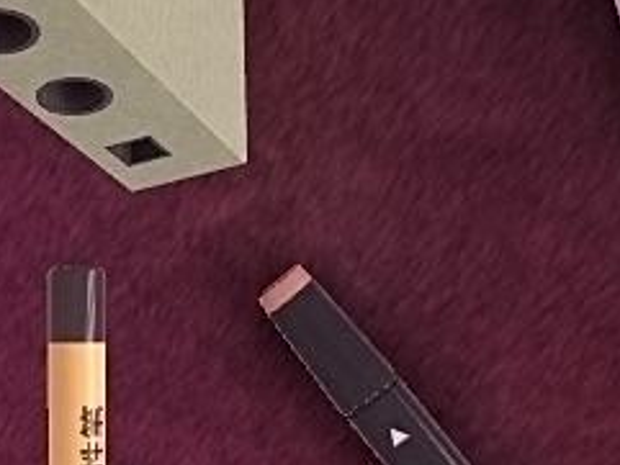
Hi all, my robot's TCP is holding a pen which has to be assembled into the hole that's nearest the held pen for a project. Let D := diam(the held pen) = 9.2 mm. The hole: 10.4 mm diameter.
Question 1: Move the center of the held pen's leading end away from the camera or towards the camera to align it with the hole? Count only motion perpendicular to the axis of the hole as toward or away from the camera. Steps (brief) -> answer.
Leading end at [76, 266], hole at [74, 96]
Gap along the axis ≈ 31.9 mm
Pushed straight in, it lands at [75, 79]
Its miss has a component of 17.3 px towards the camera
Scale that way ≈ 3.07 px/mm
Offset = 17.3 / 3.07 = 5.6 mm
So: Away
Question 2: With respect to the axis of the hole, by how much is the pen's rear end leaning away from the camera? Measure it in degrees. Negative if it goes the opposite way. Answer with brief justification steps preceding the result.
If it were straight, the pen would be seen about 68° from end-on
It's seen about 87° from end-on
Its rear end leans 87 - 68 = 19° away from the camera, so its leading end points towards the camera
So: +19
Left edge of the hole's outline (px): [43, 97]
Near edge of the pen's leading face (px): [76, 265]
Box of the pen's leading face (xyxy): [48, 265, 105, 268]
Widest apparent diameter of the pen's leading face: 57 px
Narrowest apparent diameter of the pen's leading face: 4 px
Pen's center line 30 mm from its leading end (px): [76, 455]
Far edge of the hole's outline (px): [74, 112]
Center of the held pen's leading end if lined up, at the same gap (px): [75, 279]
